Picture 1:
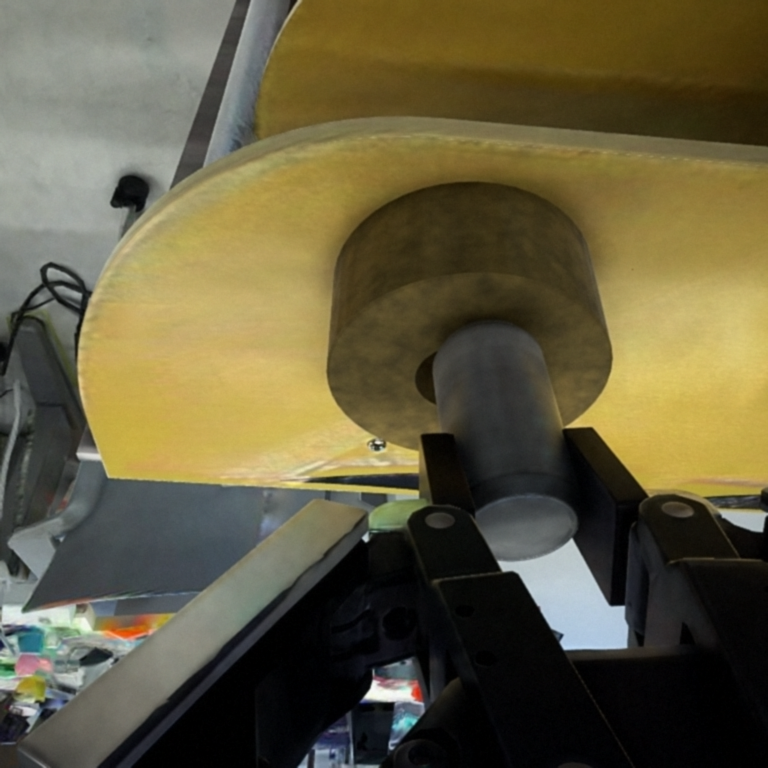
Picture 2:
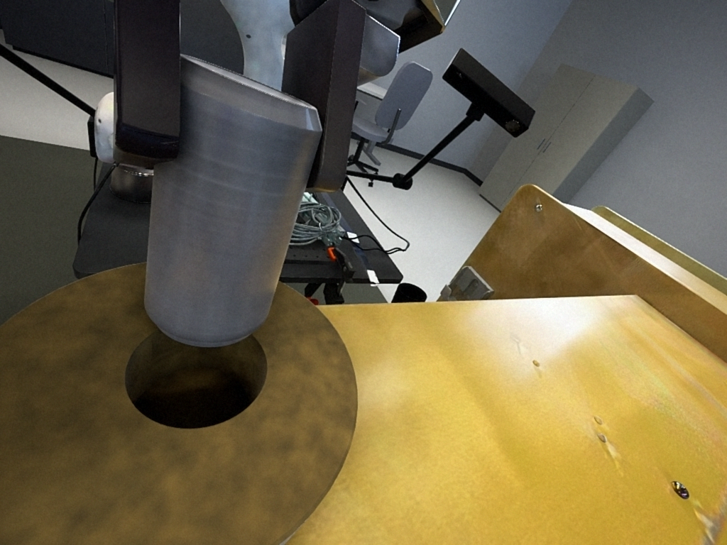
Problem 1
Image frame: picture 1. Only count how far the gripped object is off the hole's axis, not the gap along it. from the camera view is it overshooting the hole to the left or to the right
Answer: to the right
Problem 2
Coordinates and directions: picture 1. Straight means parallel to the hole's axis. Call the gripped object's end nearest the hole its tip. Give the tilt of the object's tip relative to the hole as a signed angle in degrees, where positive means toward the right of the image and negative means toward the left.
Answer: -4°
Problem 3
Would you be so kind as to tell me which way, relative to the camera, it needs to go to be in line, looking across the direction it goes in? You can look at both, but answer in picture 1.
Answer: Away from the camera
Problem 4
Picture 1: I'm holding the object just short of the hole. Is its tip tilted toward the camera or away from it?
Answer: Away from the camera.
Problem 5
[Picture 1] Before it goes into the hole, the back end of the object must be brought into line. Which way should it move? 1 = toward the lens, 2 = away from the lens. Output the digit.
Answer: 2
